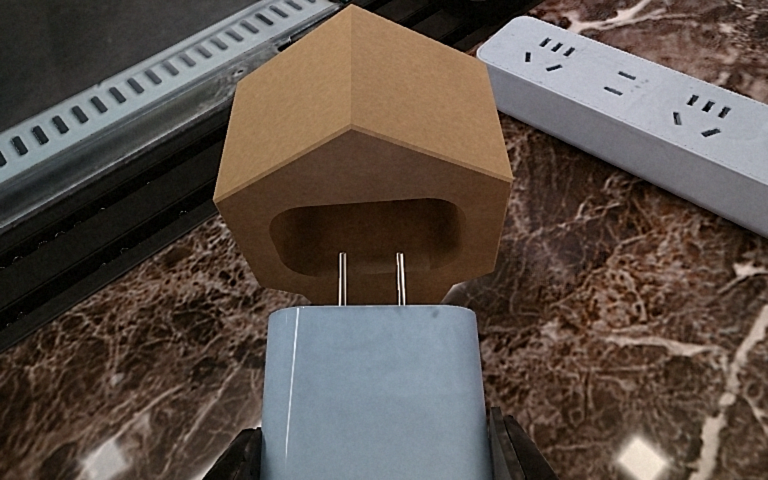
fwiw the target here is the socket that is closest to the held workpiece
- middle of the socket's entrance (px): (369, 241)
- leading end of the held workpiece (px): (371, 254)
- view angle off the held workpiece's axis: 68°
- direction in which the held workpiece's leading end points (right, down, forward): [-0.03, -0.91, 0.41]
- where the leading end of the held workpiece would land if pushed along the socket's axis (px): (371, 245)

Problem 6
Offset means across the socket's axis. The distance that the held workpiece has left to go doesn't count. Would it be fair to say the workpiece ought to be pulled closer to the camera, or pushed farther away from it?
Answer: pulled

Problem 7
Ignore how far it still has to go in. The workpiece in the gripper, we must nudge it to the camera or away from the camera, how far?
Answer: To the camera, 2 mm.

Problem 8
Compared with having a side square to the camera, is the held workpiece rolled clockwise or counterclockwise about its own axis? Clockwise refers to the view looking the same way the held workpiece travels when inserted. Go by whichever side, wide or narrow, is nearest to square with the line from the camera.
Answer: clockwise

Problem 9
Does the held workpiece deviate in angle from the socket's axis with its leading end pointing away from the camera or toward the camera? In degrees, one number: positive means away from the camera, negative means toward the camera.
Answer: -11

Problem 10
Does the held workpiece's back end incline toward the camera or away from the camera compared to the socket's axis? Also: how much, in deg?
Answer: 11° away

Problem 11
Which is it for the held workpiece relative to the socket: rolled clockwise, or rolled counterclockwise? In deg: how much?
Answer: 8° clockwise

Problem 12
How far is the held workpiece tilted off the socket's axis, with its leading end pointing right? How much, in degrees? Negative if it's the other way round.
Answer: 0
